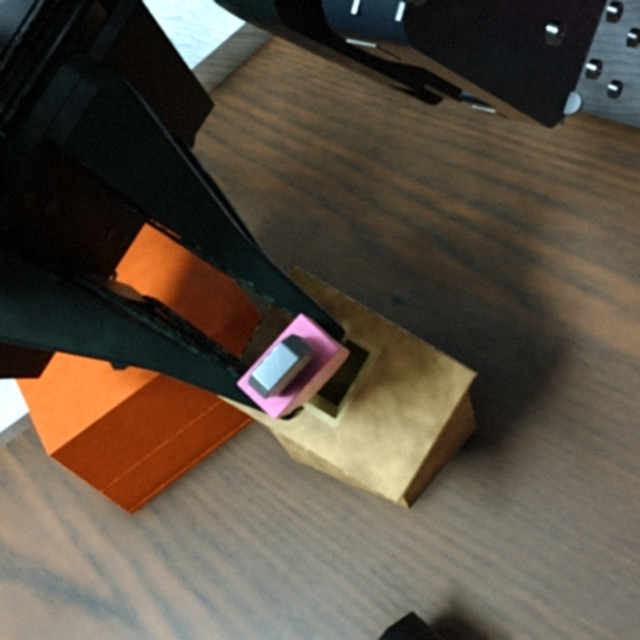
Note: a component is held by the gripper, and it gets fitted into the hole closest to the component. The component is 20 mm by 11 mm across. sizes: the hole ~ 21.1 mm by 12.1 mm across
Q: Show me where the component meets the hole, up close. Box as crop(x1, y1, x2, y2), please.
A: crop(200, 270, 400, 470)
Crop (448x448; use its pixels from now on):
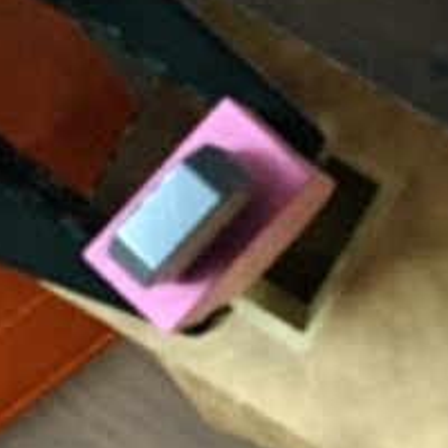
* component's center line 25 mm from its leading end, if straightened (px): (235, 240)
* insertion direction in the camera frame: [0.06, -0.03, 1.00]
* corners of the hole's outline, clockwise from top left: (306, 140), (390, 190), (304, 335), (220, 285)
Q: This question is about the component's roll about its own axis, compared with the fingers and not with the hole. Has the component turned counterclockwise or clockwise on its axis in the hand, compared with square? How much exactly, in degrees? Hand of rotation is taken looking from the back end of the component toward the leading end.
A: 10° clockwise
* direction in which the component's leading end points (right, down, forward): [0.10, 0.07, 0.99]
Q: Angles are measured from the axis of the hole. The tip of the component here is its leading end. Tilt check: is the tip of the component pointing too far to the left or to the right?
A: right
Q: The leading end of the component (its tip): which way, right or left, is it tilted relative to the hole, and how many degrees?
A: Right, 3°
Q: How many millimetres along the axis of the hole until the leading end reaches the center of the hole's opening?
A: Can't tell exactly from nearly end-on: probably 6 to 27 mm. A look from the side would settle it.
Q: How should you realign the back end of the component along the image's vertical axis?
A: Tilt it down
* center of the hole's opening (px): (305, 237)
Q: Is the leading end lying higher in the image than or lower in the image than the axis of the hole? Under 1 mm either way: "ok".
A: higher
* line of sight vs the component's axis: 7°
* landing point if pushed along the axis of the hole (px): (255, 210)
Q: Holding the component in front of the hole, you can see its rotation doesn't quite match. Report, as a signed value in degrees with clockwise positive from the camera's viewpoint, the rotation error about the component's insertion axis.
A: +12 degrees
